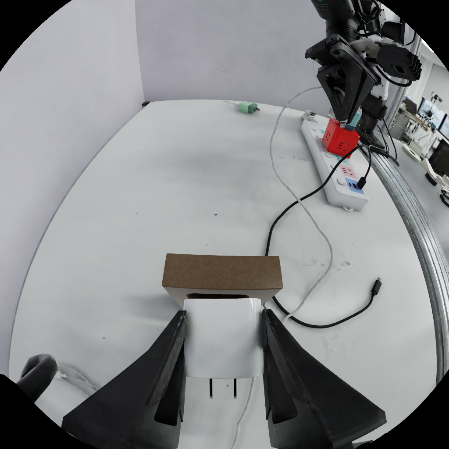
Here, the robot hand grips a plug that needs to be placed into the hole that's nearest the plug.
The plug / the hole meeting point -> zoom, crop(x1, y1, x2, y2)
crop(130, 239, 340, 449)
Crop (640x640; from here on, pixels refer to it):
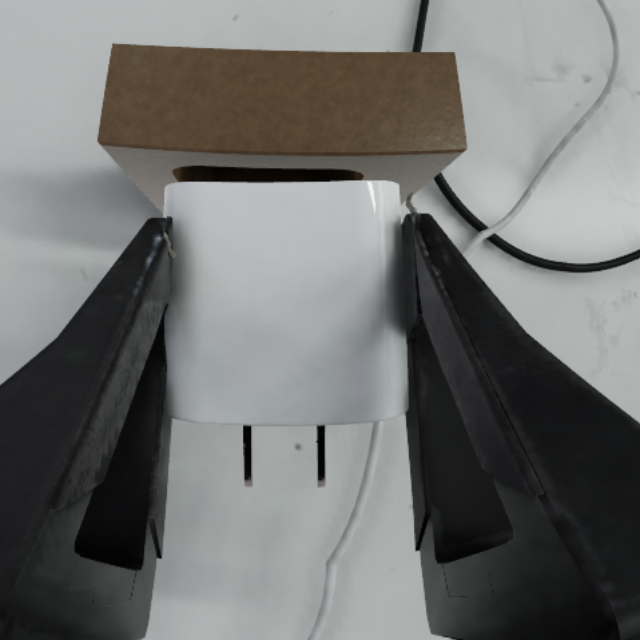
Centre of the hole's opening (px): (267, 182)
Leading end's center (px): (282, 193)
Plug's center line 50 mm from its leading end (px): (284, 447)
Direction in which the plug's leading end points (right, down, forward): [-0.01, -0.85, 0.53]
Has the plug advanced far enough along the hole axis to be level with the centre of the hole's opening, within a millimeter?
No
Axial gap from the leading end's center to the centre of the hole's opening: 8 mm
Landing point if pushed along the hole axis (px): (282, 155)
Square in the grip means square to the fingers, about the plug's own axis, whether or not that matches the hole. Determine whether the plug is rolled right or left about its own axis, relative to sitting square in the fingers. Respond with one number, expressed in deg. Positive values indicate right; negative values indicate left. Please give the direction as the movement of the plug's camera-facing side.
-2
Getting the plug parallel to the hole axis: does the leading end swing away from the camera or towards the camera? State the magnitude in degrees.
Away, 3°
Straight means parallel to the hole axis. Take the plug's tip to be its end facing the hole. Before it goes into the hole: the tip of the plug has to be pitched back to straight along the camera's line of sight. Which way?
Away from the lens
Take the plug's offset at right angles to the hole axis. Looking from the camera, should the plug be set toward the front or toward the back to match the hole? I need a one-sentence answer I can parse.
It should be set toward the back.
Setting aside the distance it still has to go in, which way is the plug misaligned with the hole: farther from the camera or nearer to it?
Nearer
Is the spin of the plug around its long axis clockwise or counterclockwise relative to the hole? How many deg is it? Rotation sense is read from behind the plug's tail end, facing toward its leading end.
Counterclockwise, 4°
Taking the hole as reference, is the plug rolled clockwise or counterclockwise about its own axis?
Counterclockwise
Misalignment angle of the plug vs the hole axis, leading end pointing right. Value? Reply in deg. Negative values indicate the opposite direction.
-1
